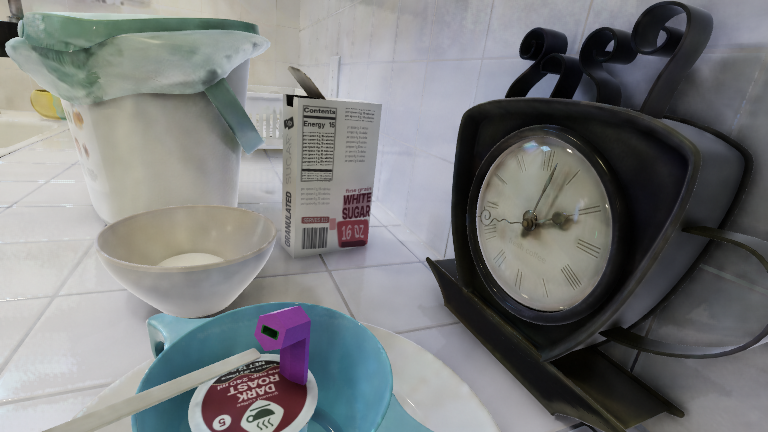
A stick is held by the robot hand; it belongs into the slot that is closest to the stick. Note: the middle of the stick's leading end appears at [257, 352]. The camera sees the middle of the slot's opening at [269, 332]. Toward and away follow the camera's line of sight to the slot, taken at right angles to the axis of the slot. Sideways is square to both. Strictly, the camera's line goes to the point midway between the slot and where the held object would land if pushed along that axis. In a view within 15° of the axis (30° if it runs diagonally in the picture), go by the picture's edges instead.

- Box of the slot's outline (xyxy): [262, 325, 277, 339]
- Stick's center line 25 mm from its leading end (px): [198, 377]
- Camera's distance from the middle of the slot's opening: 14.8 cm
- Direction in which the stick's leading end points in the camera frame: [0.43, 0.04, 0.90]
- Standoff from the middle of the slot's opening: 0.5 mm
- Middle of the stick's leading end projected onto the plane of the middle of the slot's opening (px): [258, 352]
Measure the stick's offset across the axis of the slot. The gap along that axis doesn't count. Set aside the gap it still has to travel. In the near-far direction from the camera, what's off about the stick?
It's too far from the camera.
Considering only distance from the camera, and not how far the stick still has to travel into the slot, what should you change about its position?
Move it closer to the camera
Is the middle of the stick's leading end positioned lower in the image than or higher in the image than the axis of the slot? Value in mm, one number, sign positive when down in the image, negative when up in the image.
5.4
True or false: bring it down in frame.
False
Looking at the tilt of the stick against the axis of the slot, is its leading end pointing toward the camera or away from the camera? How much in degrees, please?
5° toward
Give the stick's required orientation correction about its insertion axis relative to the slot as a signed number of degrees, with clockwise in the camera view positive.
-16°
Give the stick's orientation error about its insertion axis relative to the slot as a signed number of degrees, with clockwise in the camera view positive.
16°
